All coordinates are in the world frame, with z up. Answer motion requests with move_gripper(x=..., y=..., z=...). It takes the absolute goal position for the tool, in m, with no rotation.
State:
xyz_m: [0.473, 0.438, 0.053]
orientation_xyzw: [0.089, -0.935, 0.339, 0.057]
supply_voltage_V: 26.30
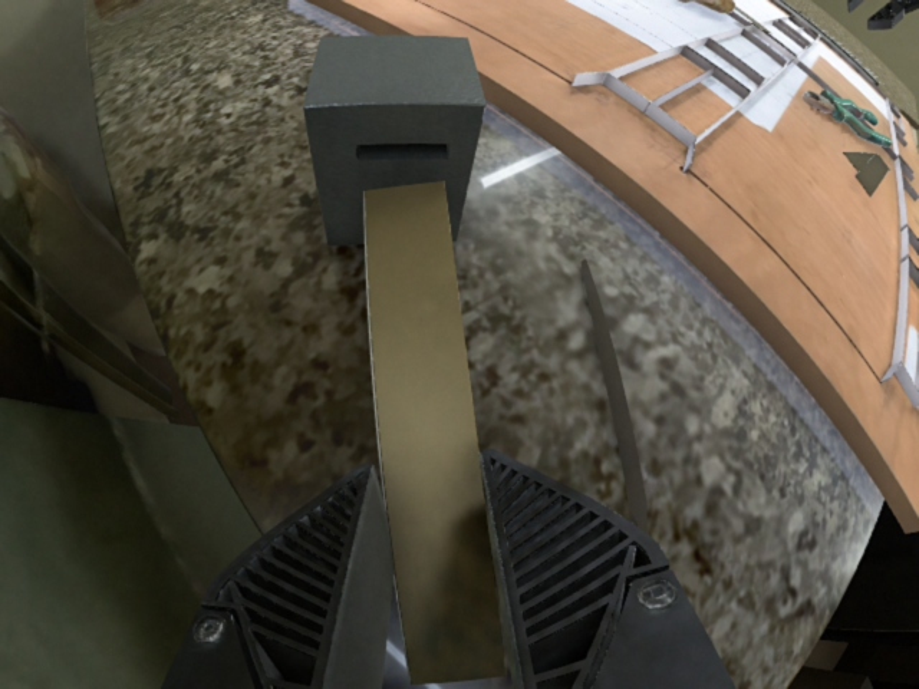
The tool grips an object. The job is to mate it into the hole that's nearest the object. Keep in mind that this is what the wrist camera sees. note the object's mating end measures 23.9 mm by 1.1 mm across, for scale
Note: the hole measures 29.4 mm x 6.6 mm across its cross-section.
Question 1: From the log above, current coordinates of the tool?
[0.473, 0.438, 0.053]
